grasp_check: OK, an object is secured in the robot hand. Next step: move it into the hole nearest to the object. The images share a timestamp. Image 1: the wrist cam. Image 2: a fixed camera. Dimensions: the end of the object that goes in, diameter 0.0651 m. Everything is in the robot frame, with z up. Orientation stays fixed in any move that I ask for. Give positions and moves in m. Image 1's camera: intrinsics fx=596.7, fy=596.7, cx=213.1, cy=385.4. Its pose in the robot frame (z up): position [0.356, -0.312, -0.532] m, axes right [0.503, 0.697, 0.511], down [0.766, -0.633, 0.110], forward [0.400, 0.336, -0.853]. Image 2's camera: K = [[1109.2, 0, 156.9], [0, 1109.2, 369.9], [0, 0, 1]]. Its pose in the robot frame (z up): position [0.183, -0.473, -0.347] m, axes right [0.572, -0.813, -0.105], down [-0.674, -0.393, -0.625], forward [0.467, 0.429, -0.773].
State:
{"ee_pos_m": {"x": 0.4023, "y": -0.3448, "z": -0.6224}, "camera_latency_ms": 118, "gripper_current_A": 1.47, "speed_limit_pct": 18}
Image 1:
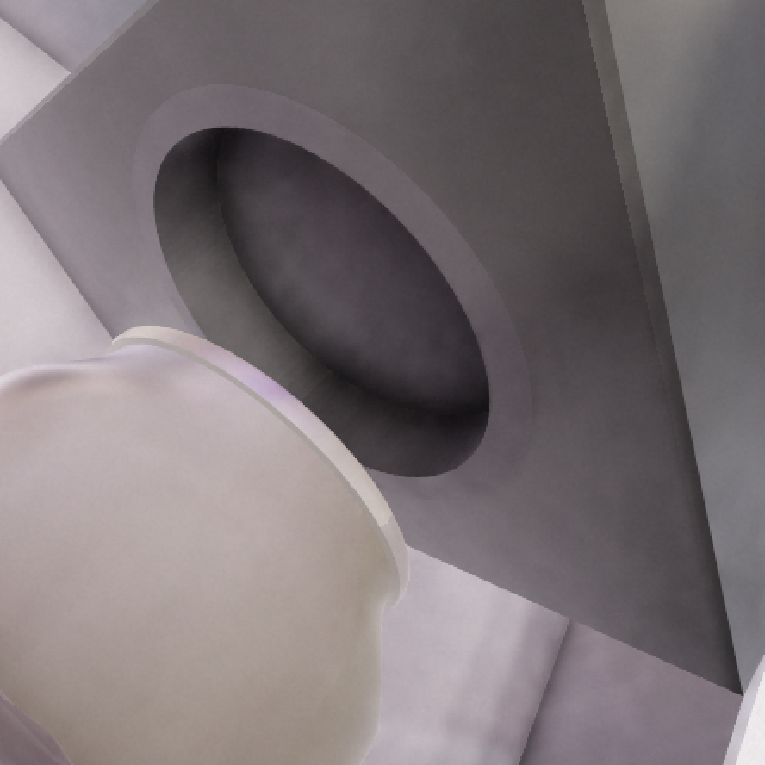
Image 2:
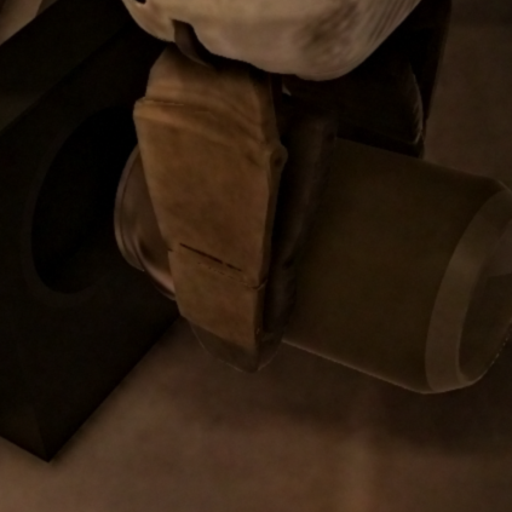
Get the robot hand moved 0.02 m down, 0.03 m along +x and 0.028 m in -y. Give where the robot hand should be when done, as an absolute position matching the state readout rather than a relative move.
{"x": 0.4323, "y": -0.3728, "z": -0.6424}

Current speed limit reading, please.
18%

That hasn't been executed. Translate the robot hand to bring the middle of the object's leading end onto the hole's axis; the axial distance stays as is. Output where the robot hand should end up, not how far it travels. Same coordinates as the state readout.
{"x": 0.3944, "y": -0.3448, "z": -0.6314}
